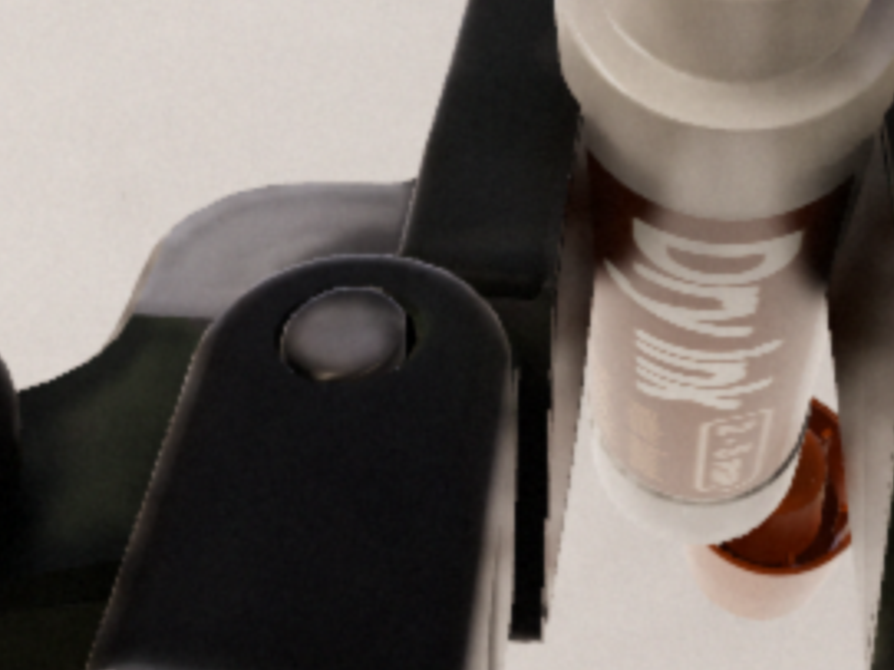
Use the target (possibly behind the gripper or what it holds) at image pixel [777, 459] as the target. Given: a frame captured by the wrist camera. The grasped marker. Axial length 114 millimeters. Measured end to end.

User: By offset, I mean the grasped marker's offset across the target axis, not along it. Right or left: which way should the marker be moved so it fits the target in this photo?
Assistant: right
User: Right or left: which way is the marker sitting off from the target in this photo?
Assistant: left
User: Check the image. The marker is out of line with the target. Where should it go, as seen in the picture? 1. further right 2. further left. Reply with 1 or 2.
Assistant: 1
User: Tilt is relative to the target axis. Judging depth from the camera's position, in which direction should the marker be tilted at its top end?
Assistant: Away from the camera's position
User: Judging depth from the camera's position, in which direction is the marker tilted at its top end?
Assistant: Toward the camera's position
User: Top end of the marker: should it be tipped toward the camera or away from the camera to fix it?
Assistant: away
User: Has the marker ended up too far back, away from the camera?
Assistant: No
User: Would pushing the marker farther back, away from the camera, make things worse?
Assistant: No
